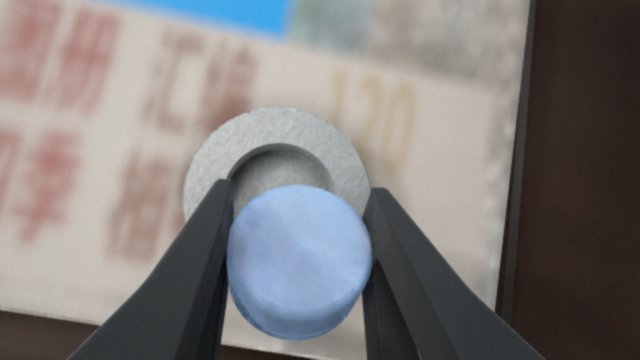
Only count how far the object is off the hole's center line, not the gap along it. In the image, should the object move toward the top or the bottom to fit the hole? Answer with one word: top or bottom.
top
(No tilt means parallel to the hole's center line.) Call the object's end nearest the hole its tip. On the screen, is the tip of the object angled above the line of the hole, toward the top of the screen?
No
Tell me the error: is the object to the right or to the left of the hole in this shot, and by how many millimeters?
To the right, 2 millimeters
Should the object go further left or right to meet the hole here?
left
